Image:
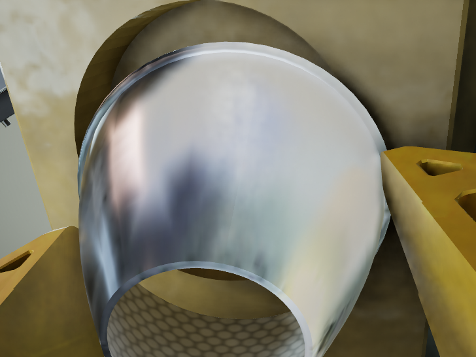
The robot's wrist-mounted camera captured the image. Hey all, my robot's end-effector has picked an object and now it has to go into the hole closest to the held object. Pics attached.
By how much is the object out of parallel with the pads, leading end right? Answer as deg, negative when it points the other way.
0
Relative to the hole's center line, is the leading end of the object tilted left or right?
Left
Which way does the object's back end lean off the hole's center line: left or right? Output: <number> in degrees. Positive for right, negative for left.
9
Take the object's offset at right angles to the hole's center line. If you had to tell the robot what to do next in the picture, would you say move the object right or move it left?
I'd say move it left.
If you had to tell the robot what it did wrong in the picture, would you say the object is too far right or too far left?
I'd say it's too far right.
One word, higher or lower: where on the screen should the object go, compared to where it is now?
higher
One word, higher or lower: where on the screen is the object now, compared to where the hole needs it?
lower
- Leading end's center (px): (232,205)
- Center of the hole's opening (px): (208,160)
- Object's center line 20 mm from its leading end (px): (223,251)
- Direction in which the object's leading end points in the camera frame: [0.06, -0.43, 0.90]
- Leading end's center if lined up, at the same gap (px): (196,174)
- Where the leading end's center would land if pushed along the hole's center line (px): (241,189)
